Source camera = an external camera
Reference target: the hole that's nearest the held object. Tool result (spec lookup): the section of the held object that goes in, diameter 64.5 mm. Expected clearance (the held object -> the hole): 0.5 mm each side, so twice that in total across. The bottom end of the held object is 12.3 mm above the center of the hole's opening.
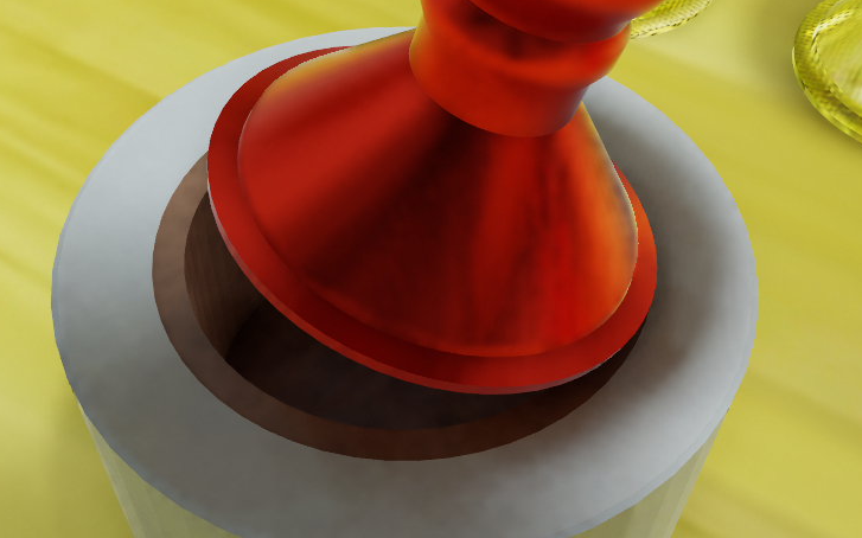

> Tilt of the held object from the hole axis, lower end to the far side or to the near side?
Near side

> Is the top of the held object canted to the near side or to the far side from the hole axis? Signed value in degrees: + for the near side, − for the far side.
-3

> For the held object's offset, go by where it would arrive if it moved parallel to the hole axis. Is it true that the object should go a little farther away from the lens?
Yes

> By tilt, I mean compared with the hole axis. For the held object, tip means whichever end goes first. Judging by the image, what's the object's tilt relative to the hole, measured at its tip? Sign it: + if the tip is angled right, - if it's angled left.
-16°

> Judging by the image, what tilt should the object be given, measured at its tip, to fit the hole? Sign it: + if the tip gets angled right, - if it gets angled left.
16°
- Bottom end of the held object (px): x=436, y=206
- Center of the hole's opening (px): x=401, y=245
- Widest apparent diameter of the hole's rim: 438 px
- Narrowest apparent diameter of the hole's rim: 329 px
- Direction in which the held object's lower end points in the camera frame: [-0.26, 0.59, 0.76]
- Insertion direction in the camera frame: [0.02, 0.58, 0.82]
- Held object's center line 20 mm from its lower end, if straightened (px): x=441, y=95
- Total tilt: 16 degrees
